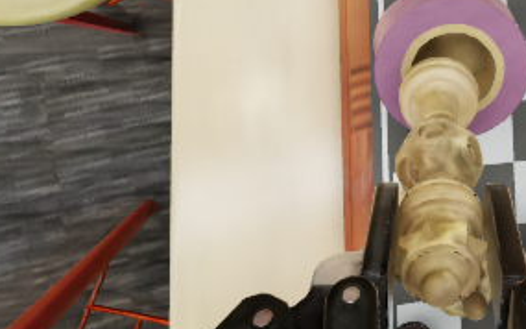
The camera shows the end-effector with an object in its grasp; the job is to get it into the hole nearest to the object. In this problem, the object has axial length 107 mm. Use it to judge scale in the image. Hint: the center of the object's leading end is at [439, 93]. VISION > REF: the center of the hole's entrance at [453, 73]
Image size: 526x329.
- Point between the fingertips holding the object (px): [442, 205]
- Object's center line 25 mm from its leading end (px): [441, 122]
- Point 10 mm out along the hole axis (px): [455, 83]
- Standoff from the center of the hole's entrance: 9.9 mm
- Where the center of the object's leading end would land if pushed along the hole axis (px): [438, 83]
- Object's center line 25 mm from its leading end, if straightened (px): [442, 123]
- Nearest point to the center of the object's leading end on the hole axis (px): [455, 83]
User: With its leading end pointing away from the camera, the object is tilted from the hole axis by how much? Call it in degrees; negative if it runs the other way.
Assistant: +1
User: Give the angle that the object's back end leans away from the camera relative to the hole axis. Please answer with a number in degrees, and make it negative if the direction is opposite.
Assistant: -1
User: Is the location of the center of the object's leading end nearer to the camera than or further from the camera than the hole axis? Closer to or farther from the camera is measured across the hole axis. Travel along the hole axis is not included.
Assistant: Further
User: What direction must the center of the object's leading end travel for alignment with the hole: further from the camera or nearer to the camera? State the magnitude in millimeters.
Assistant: 4.2 mm nearer
